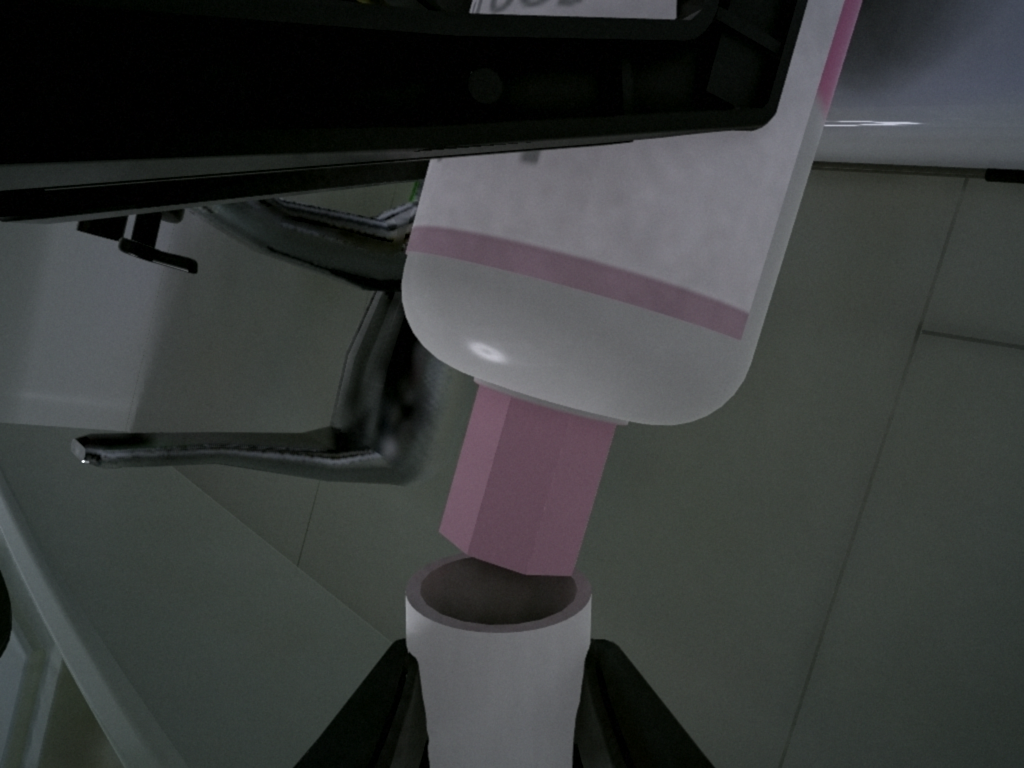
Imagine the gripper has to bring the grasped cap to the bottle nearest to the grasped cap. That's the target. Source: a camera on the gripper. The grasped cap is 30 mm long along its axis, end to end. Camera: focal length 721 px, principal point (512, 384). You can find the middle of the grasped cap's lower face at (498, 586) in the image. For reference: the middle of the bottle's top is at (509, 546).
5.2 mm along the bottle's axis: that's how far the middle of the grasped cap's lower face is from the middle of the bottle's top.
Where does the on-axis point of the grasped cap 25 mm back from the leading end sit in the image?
(497, 761)
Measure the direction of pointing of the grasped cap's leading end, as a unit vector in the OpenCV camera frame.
[0.01, -0.99, -0.17]
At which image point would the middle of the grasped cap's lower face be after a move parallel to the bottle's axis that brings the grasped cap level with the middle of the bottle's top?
(509, 547)
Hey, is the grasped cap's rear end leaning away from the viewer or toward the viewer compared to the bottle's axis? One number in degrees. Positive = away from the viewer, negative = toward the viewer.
7
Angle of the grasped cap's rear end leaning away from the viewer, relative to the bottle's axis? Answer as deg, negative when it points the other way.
7
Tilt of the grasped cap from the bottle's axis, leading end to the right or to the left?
left
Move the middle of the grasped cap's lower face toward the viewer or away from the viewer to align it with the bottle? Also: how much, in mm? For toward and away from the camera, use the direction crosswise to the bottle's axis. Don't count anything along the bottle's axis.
away, 0.2 mm
